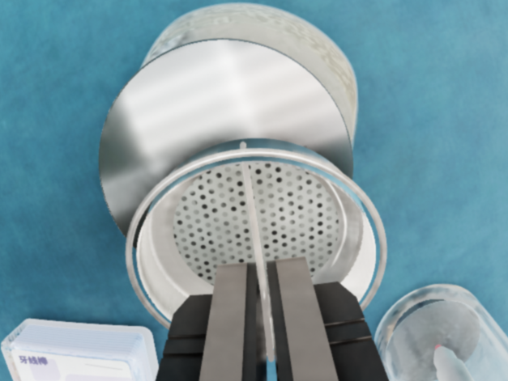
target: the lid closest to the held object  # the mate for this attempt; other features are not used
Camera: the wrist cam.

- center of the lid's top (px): (221, 171)
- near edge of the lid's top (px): (252, 40)
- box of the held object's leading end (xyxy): [155, 139, 355, 305]
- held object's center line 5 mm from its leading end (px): (256, 246)
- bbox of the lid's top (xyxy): [97, 37, 352, 288]
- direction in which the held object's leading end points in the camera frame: [0.05, -0.44, 0.90]
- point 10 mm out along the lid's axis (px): (216, 182)
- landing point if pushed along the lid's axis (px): (257, 214)
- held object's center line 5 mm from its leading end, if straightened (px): (255, 242)
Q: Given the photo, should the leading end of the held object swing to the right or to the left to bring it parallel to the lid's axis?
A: right
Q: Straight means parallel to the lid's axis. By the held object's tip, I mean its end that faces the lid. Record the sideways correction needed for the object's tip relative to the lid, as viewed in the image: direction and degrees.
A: Right, 5°
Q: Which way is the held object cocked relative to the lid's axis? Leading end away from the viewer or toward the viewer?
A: toward
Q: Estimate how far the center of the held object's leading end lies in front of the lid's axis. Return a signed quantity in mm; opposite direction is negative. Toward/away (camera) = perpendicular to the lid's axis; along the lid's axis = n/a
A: -8.4
